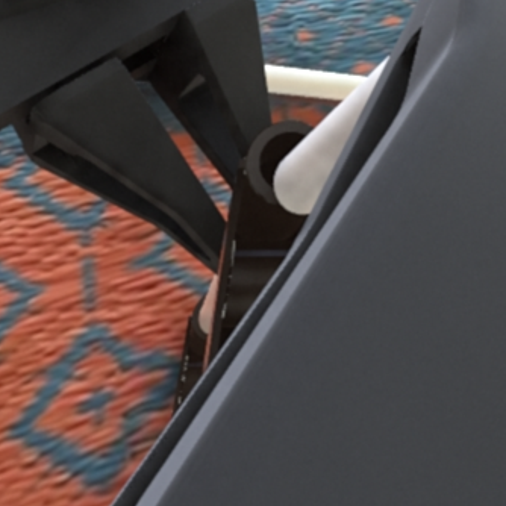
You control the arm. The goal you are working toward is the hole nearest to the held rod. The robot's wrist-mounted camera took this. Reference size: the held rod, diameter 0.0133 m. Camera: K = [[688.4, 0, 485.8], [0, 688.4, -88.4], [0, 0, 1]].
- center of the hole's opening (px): [290, 161]
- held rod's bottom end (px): [305, 181]
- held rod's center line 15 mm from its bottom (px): [323, 166]
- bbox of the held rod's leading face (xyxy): [273, 150, 334, 213]
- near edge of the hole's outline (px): [275, 189]
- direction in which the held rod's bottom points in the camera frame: [-0.45, 0.49, 0.75]
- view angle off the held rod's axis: 17.0 degrees
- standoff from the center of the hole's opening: 2.9 mm
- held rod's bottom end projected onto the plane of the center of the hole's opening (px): [302, 185]
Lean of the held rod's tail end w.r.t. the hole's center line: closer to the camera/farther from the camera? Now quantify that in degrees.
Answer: 4.9 degrees closer
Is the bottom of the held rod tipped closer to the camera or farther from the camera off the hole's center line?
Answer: farther
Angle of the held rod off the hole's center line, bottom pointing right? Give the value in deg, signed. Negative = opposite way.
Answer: -7.0
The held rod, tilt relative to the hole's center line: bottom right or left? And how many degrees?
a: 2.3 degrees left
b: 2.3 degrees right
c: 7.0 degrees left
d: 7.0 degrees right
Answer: c
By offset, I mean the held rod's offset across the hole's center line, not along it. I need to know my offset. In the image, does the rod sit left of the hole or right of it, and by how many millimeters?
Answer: Right of it, 5.0 mm
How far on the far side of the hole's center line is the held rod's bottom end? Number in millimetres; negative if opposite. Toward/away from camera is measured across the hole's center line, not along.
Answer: -3.7
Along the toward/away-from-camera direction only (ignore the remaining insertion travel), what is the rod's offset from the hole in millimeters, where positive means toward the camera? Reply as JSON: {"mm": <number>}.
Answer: {"mm": 3.7}
